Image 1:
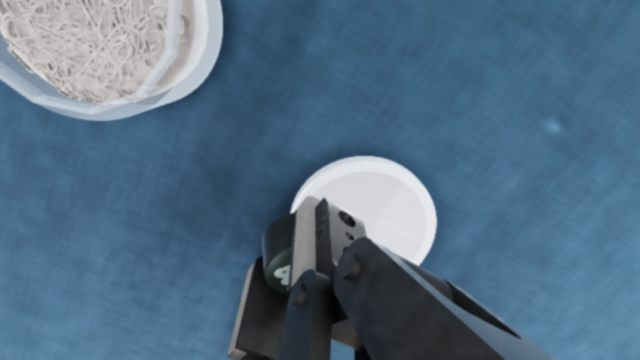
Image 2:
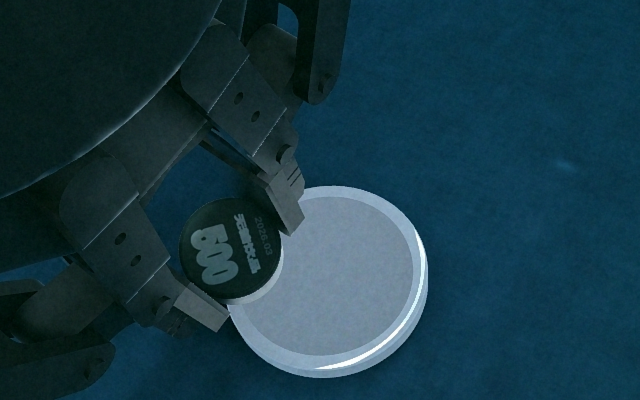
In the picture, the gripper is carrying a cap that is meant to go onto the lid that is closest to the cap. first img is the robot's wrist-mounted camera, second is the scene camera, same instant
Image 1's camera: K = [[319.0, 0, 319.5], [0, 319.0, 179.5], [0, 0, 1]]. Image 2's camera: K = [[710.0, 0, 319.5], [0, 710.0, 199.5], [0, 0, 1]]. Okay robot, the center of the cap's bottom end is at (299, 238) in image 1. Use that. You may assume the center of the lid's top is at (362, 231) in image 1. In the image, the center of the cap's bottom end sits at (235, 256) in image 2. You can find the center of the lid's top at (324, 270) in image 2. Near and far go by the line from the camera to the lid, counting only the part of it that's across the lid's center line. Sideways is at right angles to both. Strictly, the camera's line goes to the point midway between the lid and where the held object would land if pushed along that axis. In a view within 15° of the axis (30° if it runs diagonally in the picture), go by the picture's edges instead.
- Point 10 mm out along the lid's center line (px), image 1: (366, 245)
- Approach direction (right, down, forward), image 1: [-0.03, -0.35, 0.94]
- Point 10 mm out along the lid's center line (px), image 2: (319, 254)
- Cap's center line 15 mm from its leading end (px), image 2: (229, 246)
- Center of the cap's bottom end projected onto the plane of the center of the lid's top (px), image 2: (240, 266)
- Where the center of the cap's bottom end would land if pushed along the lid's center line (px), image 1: (299, 230)

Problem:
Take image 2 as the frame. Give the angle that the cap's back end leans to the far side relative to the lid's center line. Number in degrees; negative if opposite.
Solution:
-20

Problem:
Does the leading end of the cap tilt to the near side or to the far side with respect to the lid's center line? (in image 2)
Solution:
Far side

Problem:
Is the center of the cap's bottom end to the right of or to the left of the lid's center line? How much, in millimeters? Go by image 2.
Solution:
Left, 23 mm

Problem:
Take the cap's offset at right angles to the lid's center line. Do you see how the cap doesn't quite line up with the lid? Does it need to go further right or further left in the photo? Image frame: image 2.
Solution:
It needs to go further right.

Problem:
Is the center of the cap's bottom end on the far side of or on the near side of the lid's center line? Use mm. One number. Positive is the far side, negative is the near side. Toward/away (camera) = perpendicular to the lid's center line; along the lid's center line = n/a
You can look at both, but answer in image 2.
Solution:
12

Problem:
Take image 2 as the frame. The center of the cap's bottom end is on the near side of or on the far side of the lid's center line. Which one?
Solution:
Far side

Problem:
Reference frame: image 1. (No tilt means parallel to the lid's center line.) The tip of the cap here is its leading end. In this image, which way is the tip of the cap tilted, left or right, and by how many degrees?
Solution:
Left, 7 degrees
